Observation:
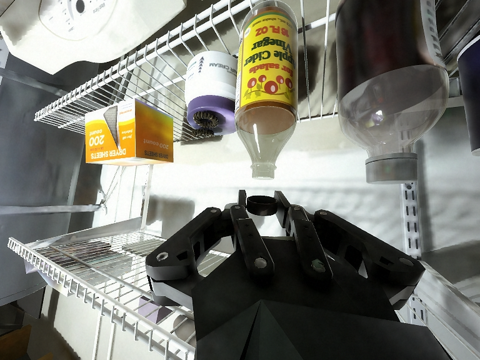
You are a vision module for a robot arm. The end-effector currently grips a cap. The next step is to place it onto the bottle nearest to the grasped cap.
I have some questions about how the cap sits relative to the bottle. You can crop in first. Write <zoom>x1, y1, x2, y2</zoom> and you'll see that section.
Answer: <zoom>220, 140, 320, 240</zoom>
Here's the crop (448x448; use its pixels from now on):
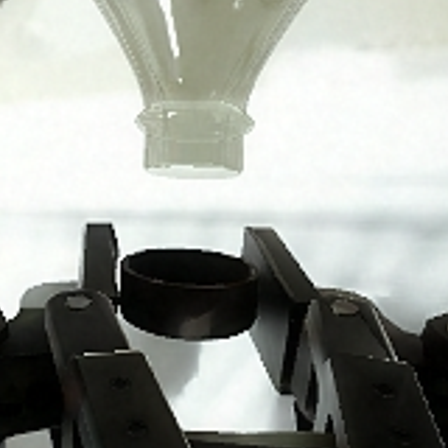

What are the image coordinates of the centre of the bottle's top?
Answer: x=192, y=173

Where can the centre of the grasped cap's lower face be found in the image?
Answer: x=189, y=265

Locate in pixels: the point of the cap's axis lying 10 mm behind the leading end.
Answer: x=186, y=309

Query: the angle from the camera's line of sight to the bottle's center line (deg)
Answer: 82

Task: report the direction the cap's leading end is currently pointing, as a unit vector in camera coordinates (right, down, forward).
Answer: [0.03, -0.99, -0.16]

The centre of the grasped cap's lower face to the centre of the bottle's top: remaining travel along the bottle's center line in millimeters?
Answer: 22.4 mm

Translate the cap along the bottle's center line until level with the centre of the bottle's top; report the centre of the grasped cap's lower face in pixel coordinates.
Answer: x=193, y=163

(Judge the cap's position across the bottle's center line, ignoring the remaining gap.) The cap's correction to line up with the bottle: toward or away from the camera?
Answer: Away

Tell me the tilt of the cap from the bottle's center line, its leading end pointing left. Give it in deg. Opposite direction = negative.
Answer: -1

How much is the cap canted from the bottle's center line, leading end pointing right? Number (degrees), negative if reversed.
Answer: 1

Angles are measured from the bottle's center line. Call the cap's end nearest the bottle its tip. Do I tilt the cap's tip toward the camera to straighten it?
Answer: No.

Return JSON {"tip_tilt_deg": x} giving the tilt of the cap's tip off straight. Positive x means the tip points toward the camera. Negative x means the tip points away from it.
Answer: {"tip_tilt_deg": 17}
